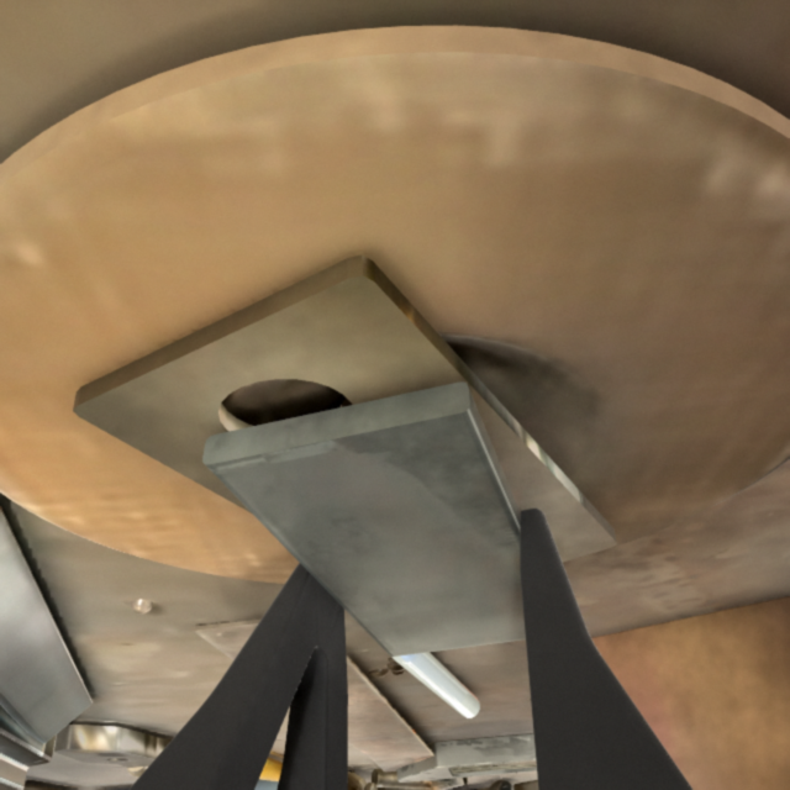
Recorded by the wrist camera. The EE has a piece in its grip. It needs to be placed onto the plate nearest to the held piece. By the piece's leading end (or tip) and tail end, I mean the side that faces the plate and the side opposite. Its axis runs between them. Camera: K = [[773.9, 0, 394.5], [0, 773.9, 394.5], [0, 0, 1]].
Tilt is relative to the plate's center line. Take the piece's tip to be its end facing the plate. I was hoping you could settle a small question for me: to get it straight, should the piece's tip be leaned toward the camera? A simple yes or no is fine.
Yes
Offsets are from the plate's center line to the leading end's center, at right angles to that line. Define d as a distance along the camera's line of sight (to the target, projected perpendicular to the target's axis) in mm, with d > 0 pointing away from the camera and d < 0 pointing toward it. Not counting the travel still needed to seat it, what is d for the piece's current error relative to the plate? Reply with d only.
3.4
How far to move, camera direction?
3.4 mm toward the camera.
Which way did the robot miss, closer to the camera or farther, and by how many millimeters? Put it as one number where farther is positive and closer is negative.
+3.4 mm
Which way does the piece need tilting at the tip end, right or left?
Left
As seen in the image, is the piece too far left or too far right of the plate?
Too far right
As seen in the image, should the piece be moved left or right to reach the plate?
Left
